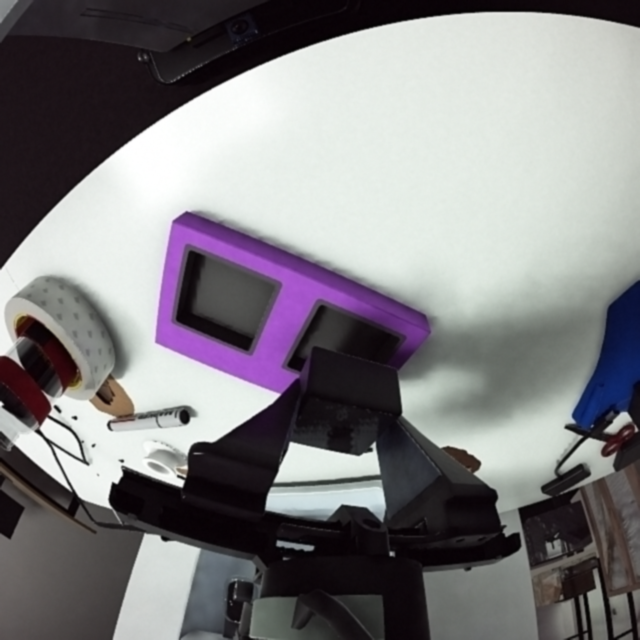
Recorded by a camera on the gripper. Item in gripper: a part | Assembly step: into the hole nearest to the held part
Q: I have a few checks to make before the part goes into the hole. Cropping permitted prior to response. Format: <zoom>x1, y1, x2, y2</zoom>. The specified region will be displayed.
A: <zoom>260, 280, 450, 470</zoom>
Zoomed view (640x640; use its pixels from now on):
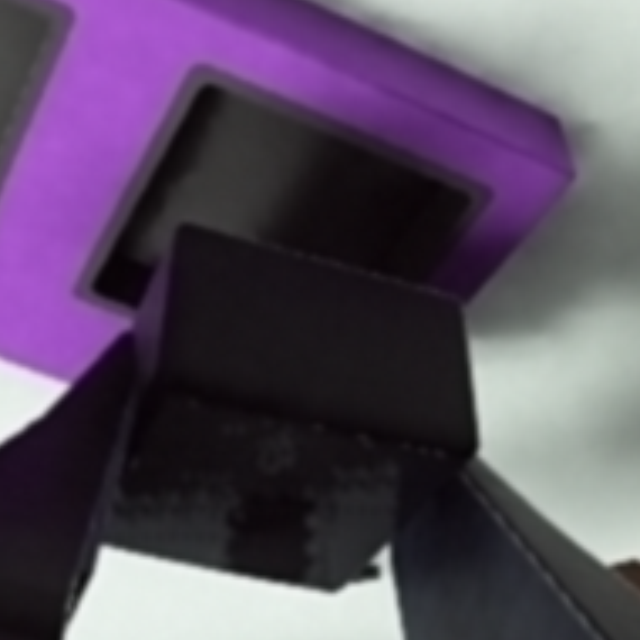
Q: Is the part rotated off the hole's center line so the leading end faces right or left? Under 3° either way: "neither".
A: neither
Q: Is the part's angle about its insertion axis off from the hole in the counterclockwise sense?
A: Yes.
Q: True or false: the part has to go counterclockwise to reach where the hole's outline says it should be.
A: False.
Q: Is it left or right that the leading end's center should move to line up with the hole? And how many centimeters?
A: 0.05 cm left
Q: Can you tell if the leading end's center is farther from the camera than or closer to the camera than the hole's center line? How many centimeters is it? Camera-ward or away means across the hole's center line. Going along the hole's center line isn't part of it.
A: 0.82 cm farther
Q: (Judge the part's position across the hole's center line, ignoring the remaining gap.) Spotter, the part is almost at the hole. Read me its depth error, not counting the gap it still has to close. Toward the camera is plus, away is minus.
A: -8.2 mm
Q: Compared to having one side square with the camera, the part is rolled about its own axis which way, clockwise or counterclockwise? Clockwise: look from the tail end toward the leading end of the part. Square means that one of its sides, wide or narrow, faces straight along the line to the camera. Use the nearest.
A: Clockwise
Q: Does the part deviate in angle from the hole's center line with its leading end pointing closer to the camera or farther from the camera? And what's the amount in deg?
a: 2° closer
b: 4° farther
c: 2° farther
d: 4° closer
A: d
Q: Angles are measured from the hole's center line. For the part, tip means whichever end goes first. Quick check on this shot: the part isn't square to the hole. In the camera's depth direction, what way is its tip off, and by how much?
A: Toward the camera, 4°
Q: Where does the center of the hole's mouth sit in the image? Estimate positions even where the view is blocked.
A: (273, 247)
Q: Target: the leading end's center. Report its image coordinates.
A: (270, 351)
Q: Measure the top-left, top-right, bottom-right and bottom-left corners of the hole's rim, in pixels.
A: (203, 80), (475, 197), (327, 379), (88, 291)
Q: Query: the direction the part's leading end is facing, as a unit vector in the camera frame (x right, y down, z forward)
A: [0.08, -0.64, 0.77]
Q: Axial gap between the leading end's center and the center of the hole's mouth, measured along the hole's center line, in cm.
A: 1.70 cm
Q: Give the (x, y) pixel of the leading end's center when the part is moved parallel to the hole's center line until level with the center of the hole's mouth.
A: (274, 281)
